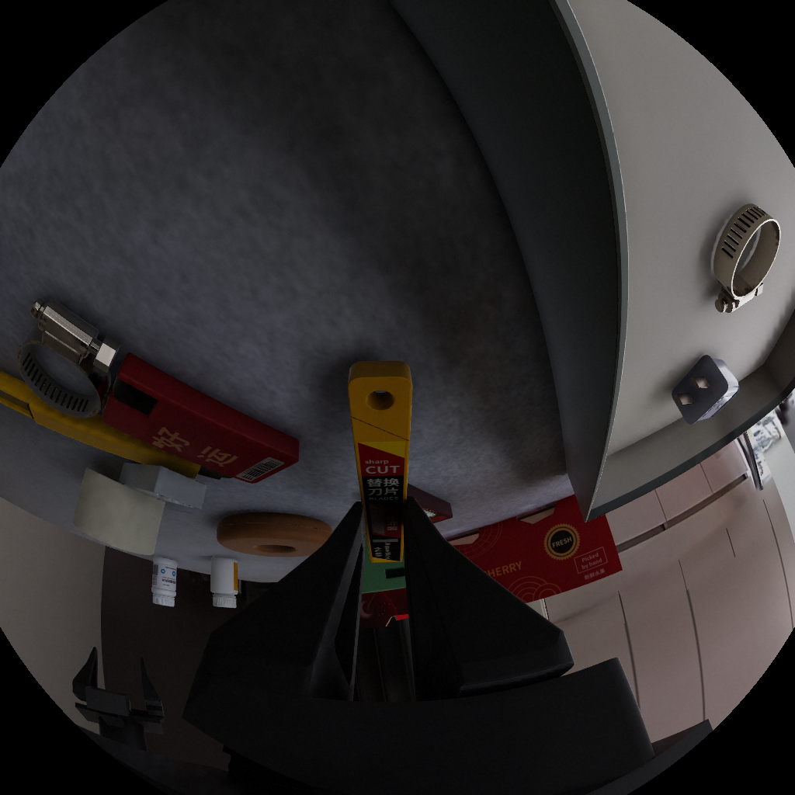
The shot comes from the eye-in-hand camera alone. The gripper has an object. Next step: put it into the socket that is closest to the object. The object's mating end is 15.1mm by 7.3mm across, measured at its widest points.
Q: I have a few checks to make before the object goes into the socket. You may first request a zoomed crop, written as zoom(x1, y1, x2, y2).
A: zoom(330, 480, 440, 590)
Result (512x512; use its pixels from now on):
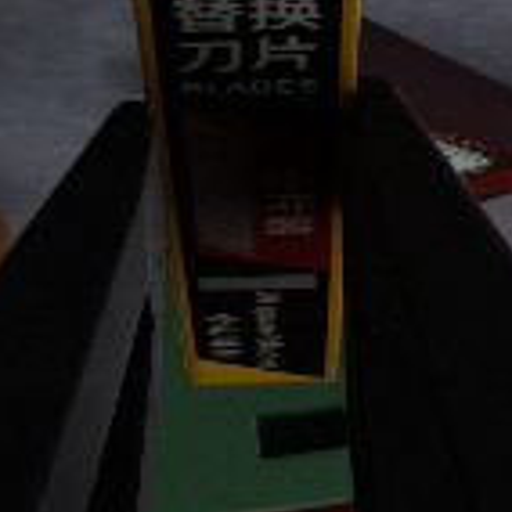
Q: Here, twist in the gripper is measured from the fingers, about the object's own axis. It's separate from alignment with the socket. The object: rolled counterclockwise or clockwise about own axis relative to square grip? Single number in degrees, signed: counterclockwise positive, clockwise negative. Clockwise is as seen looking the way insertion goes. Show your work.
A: Across its leading end, its midline runs from (188,355) to (335,351)
Square in the fingers, that would run from (188,353) to (335,353)
So it's rolled about 2° counterclockwise
Final answer: 2
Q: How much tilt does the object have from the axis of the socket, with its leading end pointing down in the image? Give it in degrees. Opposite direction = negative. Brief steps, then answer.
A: Leading end at (261,354)
50 mm back along its center line: (250,99)
If it were straight, that would be at (218,263)
The difference has a component of 170.0 px up in the image
At about 12.82 px/mm, that's 170.0 / 12.82 = 13.3 mm
Its tail end leans asin(13.3 / 50) = 15° that way, so its leading end points down in the image
Final answer: 15
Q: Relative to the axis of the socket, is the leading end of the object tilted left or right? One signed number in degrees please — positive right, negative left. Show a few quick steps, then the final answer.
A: Leading end at (261,354)
50 mm back along its center line: (250,99)
If it were straight, that would be at (218,263)
The difference has a component of 27.0 px right
At about 13.52 px/mm, that's 27.0 / 13.52 = 2.0 mm
Its tail end leans asin(2.0 / 50) = 2° that way, so its leading end points left
Final answer: -2
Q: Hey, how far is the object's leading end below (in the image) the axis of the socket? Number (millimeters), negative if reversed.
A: 0.7
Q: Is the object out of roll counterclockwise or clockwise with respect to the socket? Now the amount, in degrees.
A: 6° clockwise
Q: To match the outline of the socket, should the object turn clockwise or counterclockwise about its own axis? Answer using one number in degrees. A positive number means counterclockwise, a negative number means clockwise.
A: 6
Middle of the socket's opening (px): (301,431)
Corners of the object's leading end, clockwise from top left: (188,324), (333,321), (337,382), (188,386)
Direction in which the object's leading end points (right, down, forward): [-0.01, 0.79, 0.62]
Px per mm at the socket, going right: 5.8
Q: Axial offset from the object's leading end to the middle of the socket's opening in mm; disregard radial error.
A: Unclear from nearly end-on: about 90 to 118 mm. A look from the side would settle it.
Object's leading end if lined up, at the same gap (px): (261,347)
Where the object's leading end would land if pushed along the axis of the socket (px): (301,434)
